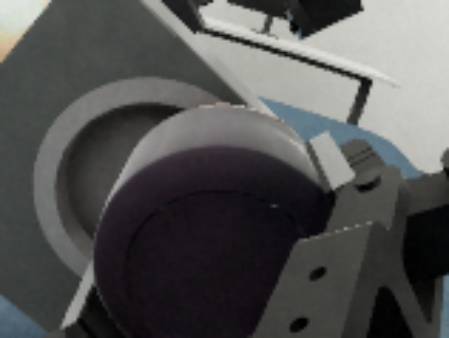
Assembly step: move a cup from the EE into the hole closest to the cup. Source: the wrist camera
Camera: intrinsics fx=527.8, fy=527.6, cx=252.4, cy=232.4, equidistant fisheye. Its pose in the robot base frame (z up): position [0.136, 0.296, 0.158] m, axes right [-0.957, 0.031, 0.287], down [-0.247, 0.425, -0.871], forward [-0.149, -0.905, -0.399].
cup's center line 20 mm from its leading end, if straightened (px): (222, 233)
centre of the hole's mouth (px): (150, 200)
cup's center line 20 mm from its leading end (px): (222, 233)
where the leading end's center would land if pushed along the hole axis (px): (224, 191)
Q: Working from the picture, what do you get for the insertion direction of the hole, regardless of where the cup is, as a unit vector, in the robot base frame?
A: [0.00, -1.00, 0.00]
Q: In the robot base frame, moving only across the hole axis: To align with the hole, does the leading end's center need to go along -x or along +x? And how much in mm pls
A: 21 mm +x
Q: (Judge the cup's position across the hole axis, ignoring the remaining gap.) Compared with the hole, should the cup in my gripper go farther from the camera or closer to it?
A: It should go farther from the camera.
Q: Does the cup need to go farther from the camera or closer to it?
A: Farther from the camera, by 8 mm.
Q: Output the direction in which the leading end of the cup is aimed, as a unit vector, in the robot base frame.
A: [0.00, -1.00, 0.01]
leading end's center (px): (223, 203)
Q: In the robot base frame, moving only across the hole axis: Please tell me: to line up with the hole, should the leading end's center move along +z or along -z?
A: -z
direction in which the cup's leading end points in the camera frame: [-0.03, -0.43, 0.90]
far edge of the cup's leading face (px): (202, 287)
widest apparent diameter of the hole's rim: 197 px
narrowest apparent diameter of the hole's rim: 180 px
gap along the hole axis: 9 mm
